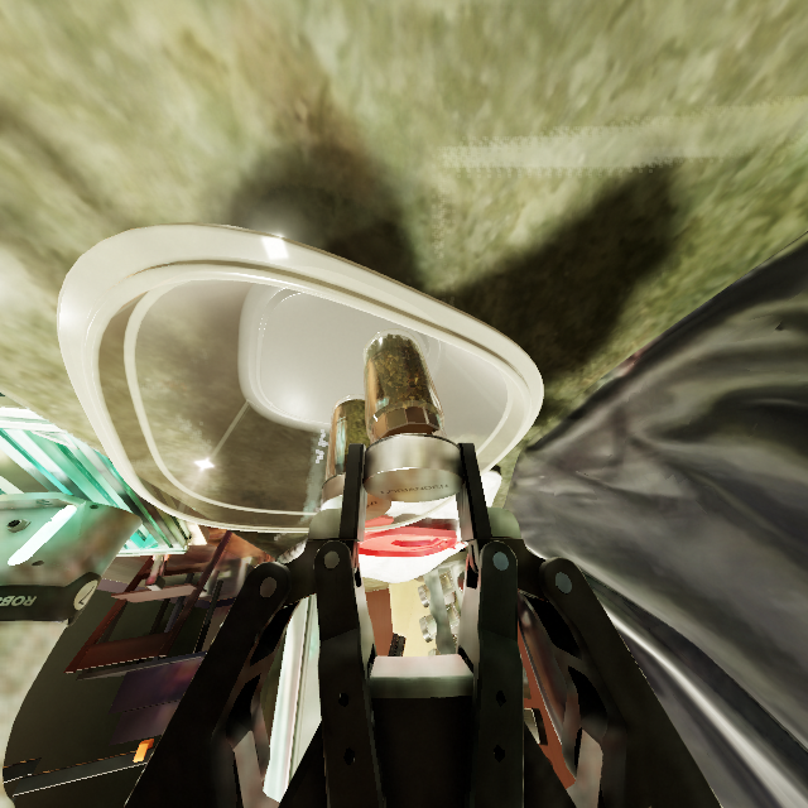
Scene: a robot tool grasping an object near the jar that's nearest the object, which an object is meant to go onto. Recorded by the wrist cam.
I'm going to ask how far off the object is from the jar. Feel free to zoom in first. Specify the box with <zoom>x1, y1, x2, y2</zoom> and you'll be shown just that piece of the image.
<zoom>340, 350, 490, 500</zoom>
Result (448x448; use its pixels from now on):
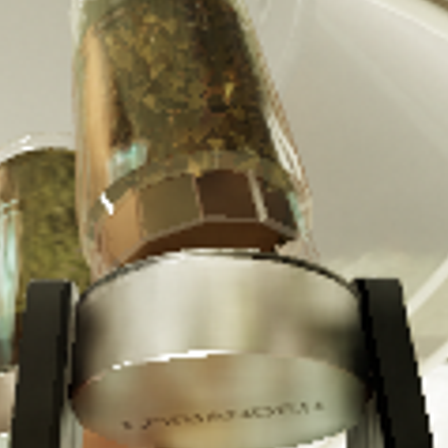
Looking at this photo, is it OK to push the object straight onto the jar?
Not yet. Tilt the object's tail end 8° right and 7° to the near side, pivoting on its leading end. Move the object 0.0021 m to the far side. Then guide it straight on.
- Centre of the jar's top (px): (209, 292)
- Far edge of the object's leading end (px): (230, 373)
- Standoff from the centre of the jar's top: 0.0066 m
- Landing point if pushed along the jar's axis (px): (211, 285)
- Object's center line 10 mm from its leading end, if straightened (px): (229, 378)
